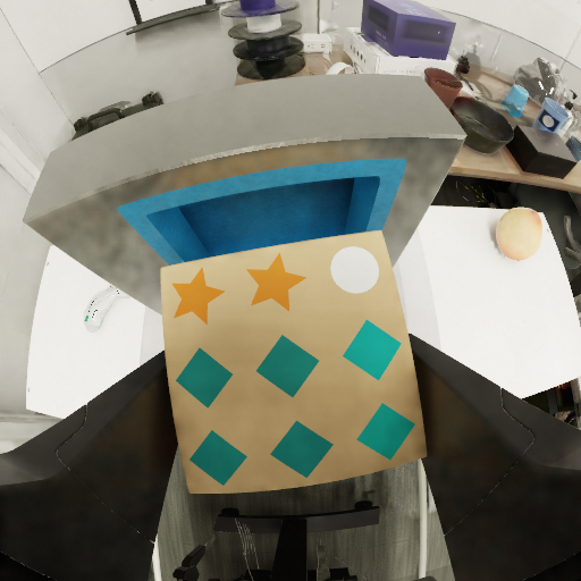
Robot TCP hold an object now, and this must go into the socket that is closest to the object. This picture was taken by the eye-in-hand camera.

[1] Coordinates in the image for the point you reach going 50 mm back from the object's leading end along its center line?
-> [301, 429]

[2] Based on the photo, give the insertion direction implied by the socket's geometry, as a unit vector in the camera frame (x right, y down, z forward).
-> [-0.14, -0.93, 0.35]

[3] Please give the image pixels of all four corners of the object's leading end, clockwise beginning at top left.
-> [158, 263], [383, 226], [347, 287], [217, 308]

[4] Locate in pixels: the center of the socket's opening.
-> [273, 249]

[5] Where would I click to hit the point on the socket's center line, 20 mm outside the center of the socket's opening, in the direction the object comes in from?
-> [281, 308]

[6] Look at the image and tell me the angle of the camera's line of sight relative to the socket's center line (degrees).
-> 61°

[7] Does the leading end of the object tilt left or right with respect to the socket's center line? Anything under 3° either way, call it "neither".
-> neither

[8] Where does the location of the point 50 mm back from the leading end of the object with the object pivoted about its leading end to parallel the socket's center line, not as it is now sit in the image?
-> [299, 431]

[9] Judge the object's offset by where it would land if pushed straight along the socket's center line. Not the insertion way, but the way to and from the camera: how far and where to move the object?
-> 7.3 mm closer to the camera

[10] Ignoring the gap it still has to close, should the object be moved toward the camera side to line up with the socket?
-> Yes

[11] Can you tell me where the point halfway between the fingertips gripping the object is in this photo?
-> [284, 356]

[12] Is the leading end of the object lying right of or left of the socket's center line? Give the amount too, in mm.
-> 0.0 mm

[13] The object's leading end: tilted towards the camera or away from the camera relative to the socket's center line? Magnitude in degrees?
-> towards, 5°

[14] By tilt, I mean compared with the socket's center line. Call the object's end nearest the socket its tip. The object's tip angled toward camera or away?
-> toward

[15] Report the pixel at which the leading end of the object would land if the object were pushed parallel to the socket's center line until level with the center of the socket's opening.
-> [275, 259]

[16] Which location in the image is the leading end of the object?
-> [277, 278]

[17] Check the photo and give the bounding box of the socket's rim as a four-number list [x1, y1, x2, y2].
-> [143, 175, 383, 294]
